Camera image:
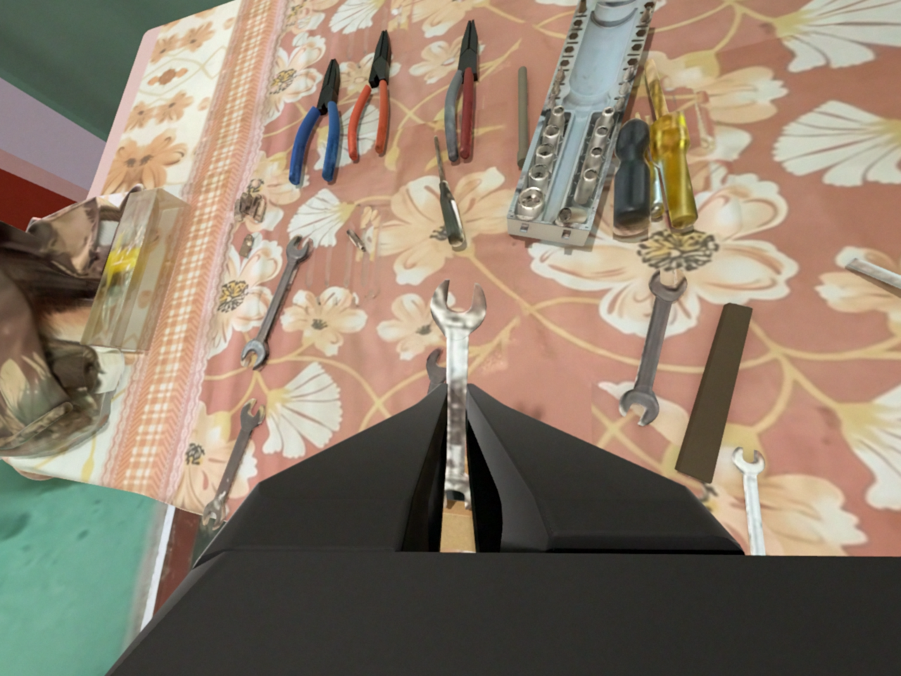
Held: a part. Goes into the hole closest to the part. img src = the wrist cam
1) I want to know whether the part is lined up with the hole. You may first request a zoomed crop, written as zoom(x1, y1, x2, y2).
zoom(310, 310, 580, 580)
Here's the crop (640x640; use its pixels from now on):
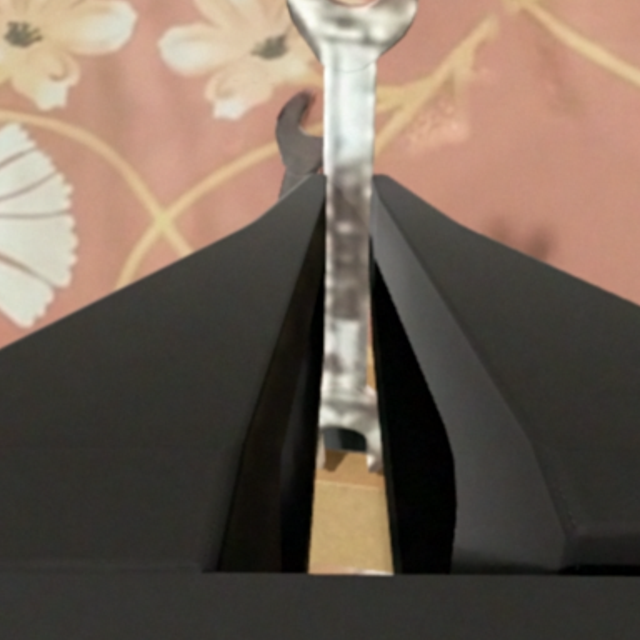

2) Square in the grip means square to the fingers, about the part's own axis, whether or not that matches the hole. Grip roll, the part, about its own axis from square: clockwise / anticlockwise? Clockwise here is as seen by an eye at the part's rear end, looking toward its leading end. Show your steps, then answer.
Across its leading end, its midline runs from [308, 462] to [379, 470]
Square in the fingers, that would run from [308, 465] to [379, 466]
So it's rolled about 6° clockwise
Final answer: Clockwise

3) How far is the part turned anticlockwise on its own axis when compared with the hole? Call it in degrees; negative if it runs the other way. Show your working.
Across its leading end, its midline runs from [308, 462] to [379, 470]
Matched to the hole, that would run from [309, 458] to [378, 474]
So it's rolled about 7° anticlockwise
Final answer: +7

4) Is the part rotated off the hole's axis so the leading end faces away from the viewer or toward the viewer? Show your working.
If it were straight, the part would be seen about 47° from end-on
It's seen about 38° from end-on
Its rear end leans 47 - 38 = 9° toward the viewer, so its leading end points away from the viewer
Final answer: Away

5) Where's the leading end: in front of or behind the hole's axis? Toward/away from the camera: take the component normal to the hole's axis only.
In front

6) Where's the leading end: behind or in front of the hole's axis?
In front
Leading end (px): [343, 466]
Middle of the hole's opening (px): [342, 435]
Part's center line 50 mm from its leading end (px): [350, 245]
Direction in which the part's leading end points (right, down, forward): [-0.02, 0.94, 0.34]
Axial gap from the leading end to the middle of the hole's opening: 3.5 mm
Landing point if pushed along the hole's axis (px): [345, 481]
